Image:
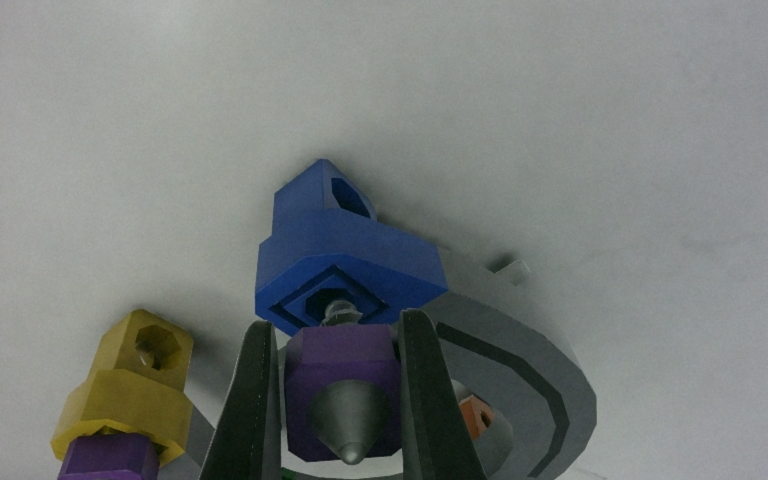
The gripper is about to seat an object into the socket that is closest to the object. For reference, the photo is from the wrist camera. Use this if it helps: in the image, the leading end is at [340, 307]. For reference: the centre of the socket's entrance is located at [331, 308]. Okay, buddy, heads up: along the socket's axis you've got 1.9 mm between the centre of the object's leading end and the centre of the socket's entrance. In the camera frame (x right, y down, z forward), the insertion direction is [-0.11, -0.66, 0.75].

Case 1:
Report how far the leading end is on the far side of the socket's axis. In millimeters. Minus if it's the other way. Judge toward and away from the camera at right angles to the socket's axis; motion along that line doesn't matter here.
-2
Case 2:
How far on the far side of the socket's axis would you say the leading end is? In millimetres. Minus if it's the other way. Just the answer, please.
-2
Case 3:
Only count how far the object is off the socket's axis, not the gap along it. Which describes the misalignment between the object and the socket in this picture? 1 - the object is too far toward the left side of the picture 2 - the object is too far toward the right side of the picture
2
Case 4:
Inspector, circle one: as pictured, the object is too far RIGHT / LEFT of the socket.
Right
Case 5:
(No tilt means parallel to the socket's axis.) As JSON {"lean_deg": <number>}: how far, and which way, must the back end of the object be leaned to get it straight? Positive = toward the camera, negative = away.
{"lean_deg": -17}
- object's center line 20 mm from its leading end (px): [344, 361]
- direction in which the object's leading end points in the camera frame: [-0.12, -0.41, 0.91]
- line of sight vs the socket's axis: 49 deg
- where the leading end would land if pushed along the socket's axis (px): [339, 301]
